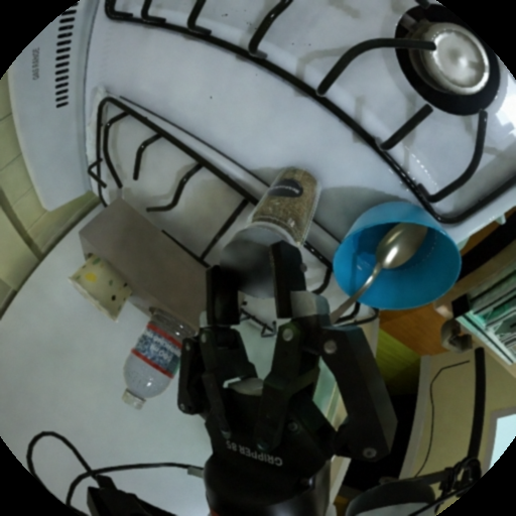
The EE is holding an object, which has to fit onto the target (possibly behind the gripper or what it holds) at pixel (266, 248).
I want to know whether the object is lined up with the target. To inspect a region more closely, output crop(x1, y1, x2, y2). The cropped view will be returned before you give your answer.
crop(200, 150, 330, 280)
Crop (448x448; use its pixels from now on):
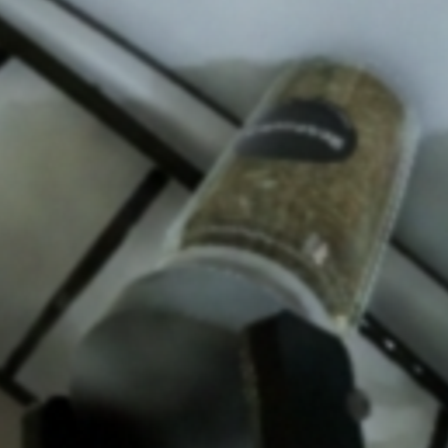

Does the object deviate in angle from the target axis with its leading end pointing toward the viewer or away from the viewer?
away

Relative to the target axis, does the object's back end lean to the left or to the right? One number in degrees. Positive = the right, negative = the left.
0
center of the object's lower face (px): (211, 373)
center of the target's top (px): (230, 340)
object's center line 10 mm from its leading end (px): (193, 408)
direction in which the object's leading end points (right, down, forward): [0.32, -0.60, 0.73]

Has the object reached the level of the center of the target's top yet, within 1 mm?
no
